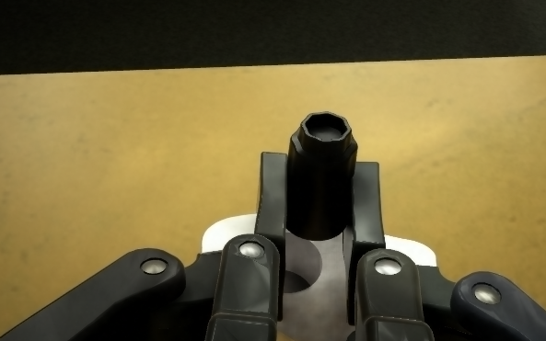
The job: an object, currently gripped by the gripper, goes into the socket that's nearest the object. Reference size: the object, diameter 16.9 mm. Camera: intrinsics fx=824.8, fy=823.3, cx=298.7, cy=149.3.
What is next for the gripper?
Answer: Swing the object's rear end 6 degrees closer to the camera, pivoting on its leading end. Move the object 5 mm left and 4 mm closer to the camera. Then slide it straight in.
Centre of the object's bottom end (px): [314, 216]
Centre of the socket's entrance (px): [285, 261]
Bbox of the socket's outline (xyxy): [248, 232, 322, 293]
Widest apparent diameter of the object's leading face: 68 px
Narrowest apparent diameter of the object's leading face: 48 px
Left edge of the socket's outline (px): [248, 255]
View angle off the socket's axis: 36 degrees
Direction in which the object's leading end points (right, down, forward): [-0.08, 0.76, 0.65]
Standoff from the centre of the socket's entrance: 15 mm
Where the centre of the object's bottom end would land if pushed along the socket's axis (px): [308, 252]
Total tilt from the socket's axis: 6 degrees
